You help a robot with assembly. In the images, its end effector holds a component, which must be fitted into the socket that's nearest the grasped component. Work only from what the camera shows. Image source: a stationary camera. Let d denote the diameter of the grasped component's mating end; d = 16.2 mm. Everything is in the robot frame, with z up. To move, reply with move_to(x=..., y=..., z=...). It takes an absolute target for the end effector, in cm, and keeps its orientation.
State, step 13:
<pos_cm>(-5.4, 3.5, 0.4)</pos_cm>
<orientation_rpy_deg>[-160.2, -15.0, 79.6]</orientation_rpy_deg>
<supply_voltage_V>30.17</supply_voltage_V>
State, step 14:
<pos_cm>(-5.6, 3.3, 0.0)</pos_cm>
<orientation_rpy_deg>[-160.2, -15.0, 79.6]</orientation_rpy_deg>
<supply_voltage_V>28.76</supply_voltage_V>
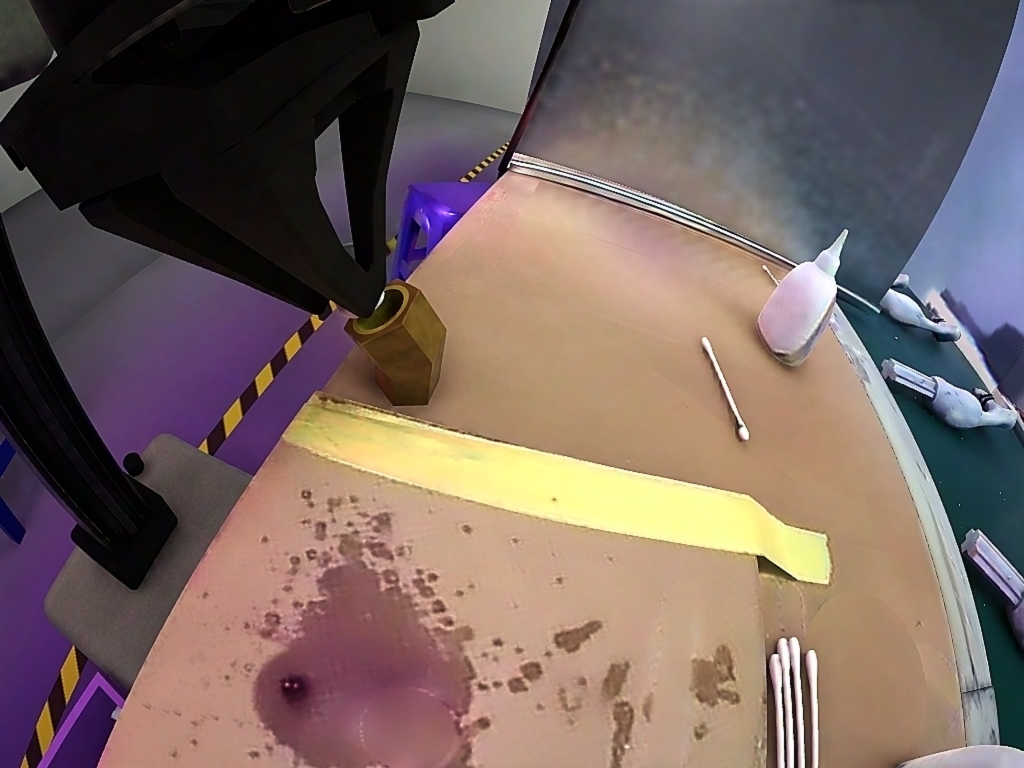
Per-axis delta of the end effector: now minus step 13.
(-0.2, -0.2, -0.4)
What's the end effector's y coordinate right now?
3.3
